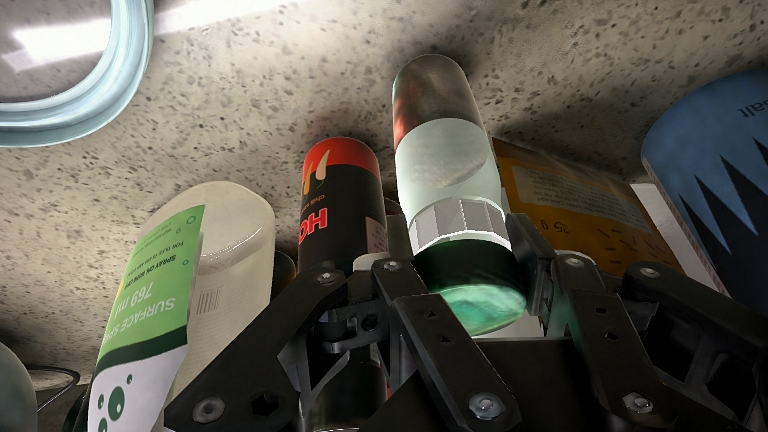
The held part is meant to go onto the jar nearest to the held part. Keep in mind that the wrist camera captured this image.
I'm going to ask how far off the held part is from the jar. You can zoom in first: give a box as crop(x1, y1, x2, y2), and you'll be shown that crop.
crop(350, 160, 550, 360)
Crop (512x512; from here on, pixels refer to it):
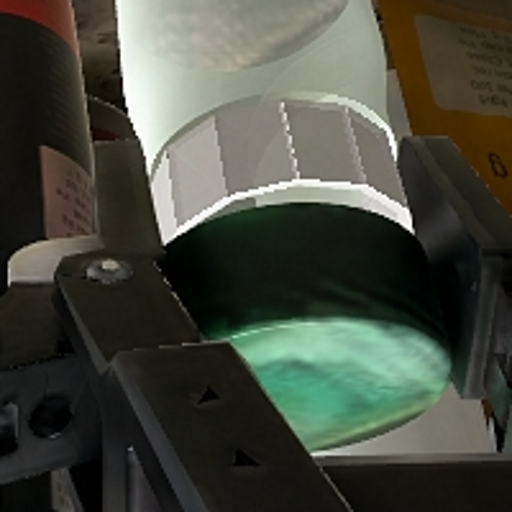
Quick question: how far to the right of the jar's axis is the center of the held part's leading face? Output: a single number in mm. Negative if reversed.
-1.8
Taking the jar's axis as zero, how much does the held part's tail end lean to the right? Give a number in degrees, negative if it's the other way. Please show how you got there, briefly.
Leading end at (280, 284)
10 mm back along its center line: (290, 347)
If it were straight, that would be at (292, 346)
The difference has a component of 2.0 px to the left
At about 7.39 px/mm, that's 2.0 / 7.39 = 0.3 mm
Its tail end leans asin(0.3 / 10) = 2° that way, so its leading end points to the right
Answer: -2
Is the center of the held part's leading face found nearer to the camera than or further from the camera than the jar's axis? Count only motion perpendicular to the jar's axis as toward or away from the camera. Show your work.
Leading end at (280, 284), jar at (287, 255)
Gap along the axis ≈ 2.8 mm
Pushed straight on, it lands at (277, 267)
Its miss has a component of 9.8 px further from the camera
Scale that way ≈ 3.74 px/mm
Offset = 9.8 / 3.74 = 2.6 mm
Answer: Further
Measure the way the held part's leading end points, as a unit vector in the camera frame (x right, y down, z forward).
[-0.03, -0.78, 0.62]
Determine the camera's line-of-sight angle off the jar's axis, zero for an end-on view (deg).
58
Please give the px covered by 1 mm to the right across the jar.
7.1
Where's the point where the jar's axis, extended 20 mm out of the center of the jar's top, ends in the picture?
(313, 383)
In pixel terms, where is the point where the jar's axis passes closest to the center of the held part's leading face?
(291, 272)
